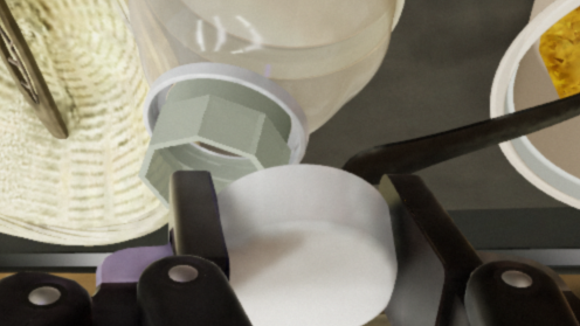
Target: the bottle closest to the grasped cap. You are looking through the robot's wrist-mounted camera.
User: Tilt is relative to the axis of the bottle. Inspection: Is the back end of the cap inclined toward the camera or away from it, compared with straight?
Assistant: The back end is inclined 8° toward the camera.

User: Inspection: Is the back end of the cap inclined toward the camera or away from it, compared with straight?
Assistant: The back end is inclined 8° toward the camera.

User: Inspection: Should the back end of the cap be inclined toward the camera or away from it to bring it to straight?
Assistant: The back end should be inclined 8° away from the camera.

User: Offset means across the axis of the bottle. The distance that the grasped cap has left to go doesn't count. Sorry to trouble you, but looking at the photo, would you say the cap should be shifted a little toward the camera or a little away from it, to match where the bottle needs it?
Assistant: away

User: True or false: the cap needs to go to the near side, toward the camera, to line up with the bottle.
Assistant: False

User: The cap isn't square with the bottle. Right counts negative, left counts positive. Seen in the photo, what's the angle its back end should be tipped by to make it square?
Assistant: 11°

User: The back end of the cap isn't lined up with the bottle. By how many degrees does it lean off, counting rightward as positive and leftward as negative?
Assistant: +11°

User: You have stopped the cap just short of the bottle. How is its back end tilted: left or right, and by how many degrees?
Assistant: Right, 11°

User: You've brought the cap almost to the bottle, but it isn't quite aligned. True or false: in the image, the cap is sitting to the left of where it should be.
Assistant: False

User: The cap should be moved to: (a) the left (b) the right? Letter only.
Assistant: a
